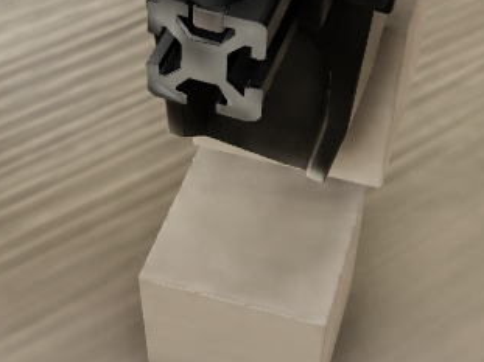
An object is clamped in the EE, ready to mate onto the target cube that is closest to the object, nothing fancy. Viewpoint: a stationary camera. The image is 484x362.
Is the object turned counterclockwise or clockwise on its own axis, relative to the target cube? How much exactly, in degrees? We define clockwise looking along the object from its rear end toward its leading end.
1° clockwise

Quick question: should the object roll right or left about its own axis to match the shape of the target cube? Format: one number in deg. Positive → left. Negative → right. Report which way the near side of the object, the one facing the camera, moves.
-1

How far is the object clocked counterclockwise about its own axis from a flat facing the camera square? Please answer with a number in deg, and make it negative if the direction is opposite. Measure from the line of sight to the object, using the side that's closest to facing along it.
-12

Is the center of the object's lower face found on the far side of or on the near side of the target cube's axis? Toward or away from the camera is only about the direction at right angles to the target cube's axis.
far side

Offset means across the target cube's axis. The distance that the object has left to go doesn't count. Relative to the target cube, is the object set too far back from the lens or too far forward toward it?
Too far back from the lens, 16 mm.

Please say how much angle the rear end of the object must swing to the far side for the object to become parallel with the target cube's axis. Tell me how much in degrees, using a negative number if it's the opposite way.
0

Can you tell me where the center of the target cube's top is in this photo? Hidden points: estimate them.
(257, 227)

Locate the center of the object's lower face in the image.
(309, 104)

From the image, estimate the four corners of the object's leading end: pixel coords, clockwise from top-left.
(249, 32), (417, 66), (380, 189), (192, 145)

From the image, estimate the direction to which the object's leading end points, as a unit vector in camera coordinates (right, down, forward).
[0.00, 0.69, 0.72]

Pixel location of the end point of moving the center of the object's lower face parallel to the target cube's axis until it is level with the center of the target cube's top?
(305, 155)
